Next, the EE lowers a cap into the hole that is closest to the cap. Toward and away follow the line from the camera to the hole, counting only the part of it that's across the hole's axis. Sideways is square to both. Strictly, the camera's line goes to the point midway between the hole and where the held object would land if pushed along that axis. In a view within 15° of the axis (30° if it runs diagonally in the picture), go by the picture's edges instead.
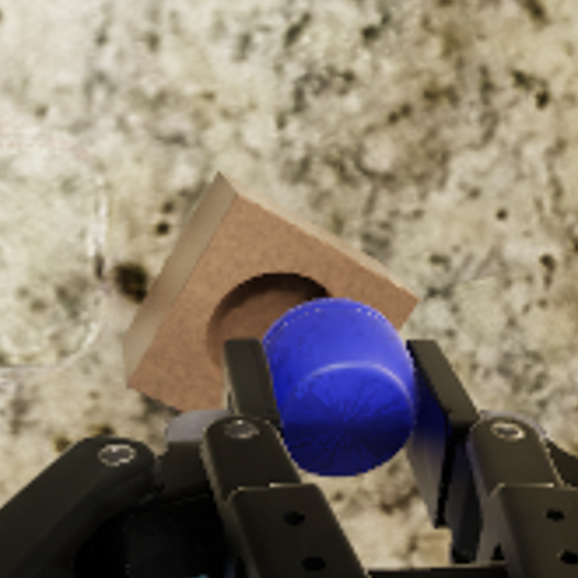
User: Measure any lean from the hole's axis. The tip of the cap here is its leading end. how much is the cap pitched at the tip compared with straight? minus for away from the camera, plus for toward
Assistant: +4.5°
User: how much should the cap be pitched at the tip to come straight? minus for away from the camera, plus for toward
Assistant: -4.5°
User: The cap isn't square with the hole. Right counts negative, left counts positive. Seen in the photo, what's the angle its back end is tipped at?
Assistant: 10.0°
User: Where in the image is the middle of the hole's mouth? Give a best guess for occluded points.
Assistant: (277, 341)
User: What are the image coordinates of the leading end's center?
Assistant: (328, 359)
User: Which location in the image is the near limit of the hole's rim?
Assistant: (240, 283)
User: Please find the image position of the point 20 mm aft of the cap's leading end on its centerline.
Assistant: (341, 414)
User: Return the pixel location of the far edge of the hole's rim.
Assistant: (311, 395)
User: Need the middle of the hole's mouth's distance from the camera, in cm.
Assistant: 19.4 cm
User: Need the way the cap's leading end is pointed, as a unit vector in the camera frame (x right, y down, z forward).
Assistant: [-0.03, -0.63, 0.78]
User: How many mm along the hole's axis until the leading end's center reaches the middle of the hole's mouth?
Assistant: 18 mm
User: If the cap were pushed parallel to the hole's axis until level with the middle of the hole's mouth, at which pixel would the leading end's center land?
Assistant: (308, 329)
